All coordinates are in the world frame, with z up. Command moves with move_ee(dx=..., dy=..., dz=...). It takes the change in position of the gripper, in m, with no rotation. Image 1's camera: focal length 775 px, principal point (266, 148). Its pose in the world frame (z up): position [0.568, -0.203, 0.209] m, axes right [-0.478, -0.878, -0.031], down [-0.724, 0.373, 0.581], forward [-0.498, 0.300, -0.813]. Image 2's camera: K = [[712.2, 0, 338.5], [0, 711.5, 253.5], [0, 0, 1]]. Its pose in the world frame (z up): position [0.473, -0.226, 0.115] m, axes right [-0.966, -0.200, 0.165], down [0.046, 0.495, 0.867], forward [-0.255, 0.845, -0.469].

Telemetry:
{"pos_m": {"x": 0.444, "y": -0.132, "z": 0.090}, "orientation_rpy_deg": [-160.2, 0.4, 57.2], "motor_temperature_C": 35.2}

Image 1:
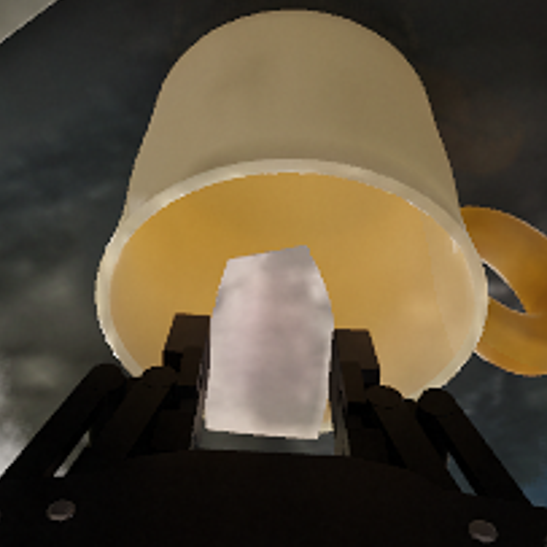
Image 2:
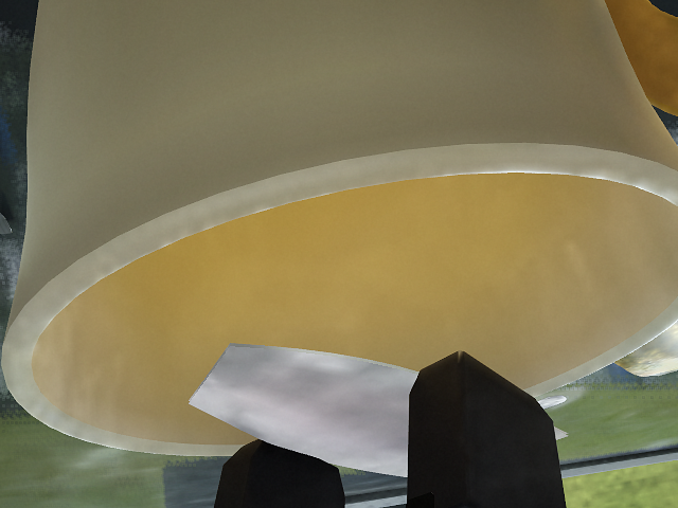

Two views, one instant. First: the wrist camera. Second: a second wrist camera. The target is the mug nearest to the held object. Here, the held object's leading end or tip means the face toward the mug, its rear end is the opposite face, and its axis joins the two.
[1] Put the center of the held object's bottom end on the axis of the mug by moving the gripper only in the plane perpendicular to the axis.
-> move_ee(dx=-0.003, dy=-0.003, dz=0.000)
